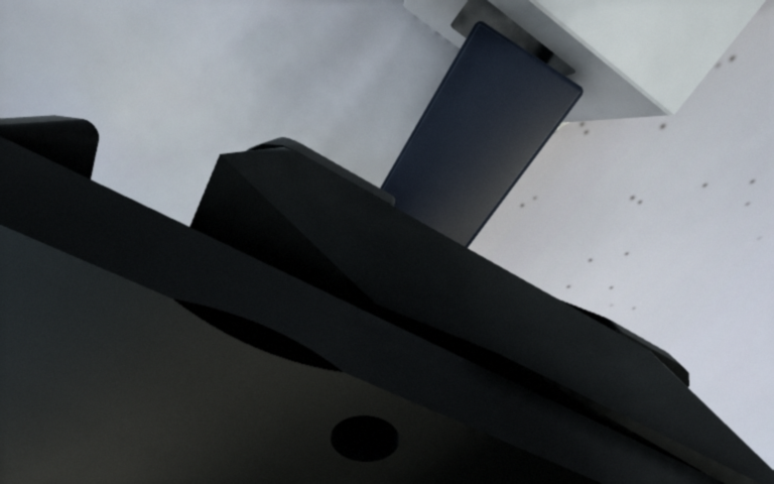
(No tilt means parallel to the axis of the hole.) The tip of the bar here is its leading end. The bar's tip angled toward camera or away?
toward
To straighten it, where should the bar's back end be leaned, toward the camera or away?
It should be leaned toward the camera.
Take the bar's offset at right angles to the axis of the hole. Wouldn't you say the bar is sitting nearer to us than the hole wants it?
Yes
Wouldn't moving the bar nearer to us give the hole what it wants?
No
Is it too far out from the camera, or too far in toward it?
Too far in toward the camera, 2 mm.
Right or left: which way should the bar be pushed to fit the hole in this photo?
It should be pushed to the left.
